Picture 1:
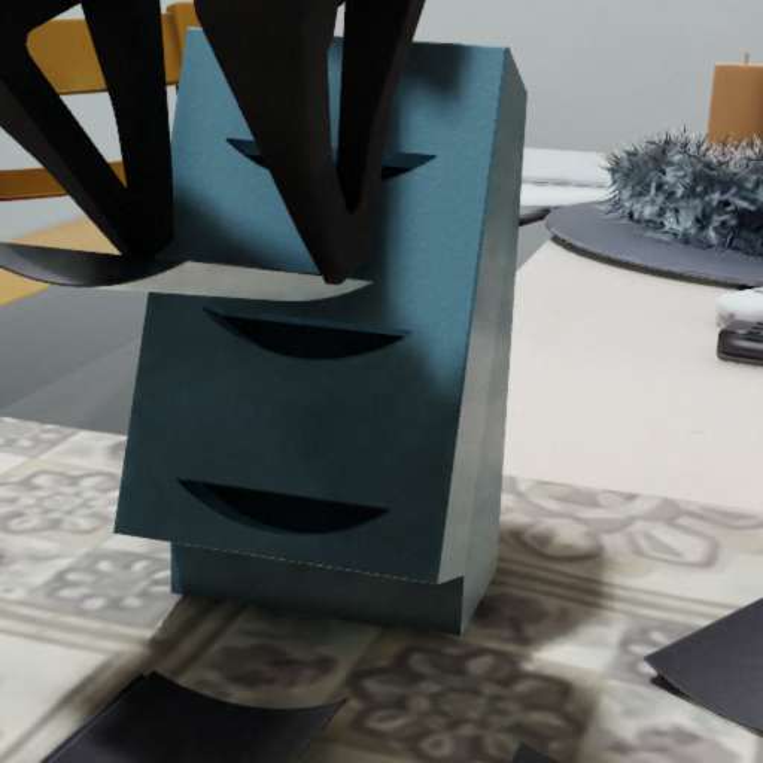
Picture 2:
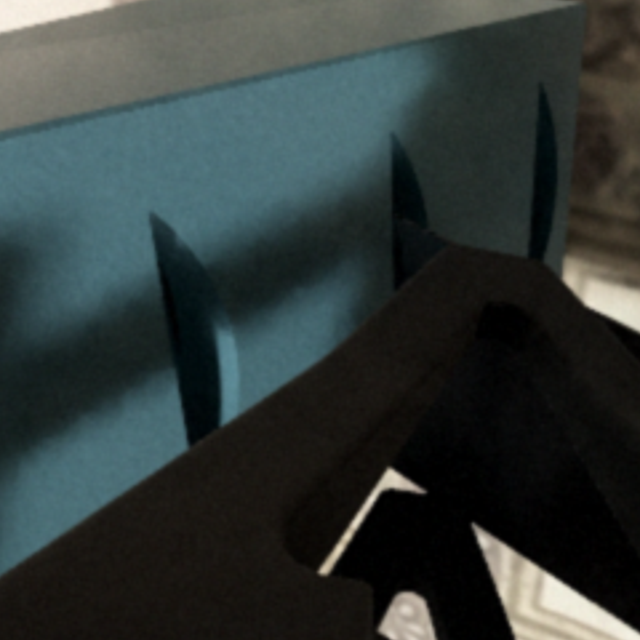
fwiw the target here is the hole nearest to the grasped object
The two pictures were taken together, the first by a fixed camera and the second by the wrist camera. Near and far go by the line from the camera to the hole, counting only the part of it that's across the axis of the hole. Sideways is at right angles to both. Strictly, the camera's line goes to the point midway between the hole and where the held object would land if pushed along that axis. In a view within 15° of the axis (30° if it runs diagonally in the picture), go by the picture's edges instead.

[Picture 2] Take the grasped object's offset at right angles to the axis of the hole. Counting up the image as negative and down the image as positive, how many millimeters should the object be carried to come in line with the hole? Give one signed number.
-12.4 mm

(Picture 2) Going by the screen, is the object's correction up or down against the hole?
The correction is up on the screen.

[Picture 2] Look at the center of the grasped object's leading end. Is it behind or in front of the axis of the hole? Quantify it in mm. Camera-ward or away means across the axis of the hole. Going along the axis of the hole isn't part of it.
4.3 mm in front

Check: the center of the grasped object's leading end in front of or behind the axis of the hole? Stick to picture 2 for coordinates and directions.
In front

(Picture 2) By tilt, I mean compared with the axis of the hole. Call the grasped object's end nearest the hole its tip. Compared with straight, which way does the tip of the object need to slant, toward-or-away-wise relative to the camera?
Away from the camera

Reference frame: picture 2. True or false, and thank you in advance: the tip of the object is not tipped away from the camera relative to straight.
True

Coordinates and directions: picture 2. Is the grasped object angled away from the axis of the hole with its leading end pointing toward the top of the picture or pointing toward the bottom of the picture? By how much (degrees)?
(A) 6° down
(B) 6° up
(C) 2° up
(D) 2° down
C

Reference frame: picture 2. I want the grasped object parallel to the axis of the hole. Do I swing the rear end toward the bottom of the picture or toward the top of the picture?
Up
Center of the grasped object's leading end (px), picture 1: (275, 285)
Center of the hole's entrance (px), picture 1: (302, 338)
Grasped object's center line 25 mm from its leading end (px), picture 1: (222, 280)
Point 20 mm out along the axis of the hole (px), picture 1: (277, 328)
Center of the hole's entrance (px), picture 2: (412, 266)
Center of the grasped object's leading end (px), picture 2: (390, 335)
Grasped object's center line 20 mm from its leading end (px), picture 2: (491, 393)
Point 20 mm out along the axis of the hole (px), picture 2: (501, 305)
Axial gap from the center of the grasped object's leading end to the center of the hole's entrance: 5.6 mm
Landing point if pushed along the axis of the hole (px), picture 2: (367, 323)
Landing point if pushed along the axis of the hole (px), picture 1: (282, 289)

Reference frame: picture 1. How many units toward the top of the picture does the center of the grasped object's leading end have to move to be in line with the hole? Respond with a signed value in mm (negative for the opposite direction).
-8.7
